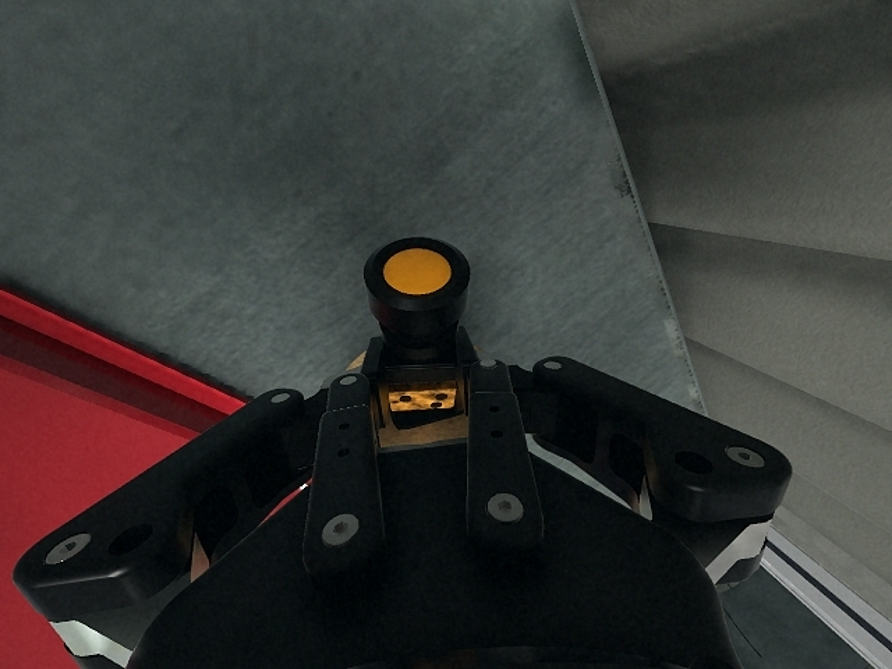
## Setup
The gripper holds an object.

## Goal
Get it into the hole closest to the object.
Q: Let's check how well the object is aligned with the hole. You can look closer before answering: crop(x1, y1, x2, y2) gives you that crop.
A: crop(200, 160, 590, 550)
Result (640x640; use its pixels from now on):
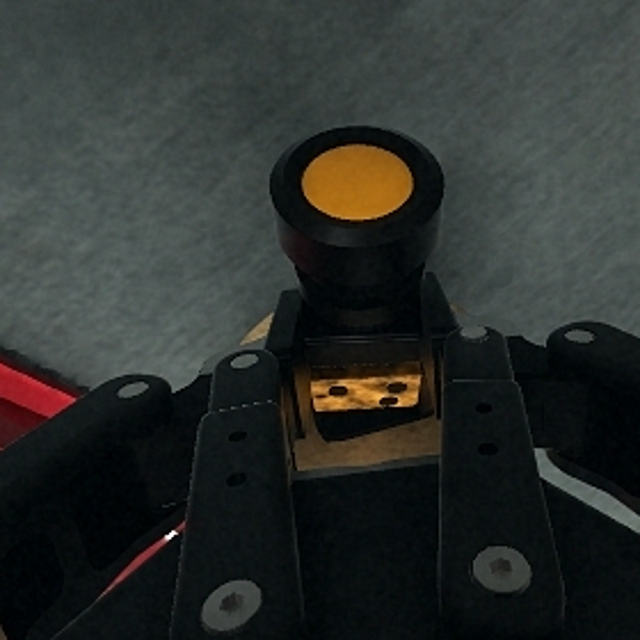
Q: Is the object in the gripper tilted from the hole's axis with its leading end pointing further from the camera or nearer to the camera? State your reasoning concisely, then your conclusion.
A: If it were straight, the object would be seen about 42° from end-on
It's seen about 29° from end-on
Its rear end leans 42 - 29 = 13° nearer to the camera, so its leading end points further from the camera
So: Further
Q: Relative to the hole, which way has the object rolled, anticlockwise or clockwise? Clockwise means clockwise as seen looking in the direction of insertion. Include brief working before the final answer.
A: Across its leading end, its midline runs from (315, 359) to (412, 353)
Matched to the hole, that would run from (316, 368) to (409, 344)
So it's rolled about 13° clockwise
So: Clockwise
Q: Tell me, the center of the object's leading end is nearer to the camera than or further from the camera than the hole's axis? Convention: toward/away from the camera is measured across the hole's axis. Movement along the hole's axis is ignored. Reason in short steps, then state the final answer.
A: Leading end at (363, 356), hole at (366, 375)
Gap along the axis ≈ 14.9 mm
Pushed straight in, it lands at (366, 389)
Its miss has a component of 13.2 px nearer to the camera
Scale that way ≈ 2.53 px/mm
Offset = 13.2 / 2.53 = 5.2 mm
So: Nearer
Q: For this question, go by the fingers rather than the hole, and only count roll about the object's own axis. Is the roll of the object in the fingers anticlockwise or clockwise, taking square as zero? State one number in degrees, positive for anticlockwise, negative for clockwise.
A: -2
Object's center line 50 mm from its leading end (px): (360, 244)
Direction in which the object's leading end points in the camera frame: [-0.04, 0.59, 0.81]
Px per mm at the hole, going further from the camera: 2.5
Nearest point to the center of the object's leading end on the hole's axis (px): (363, 343)
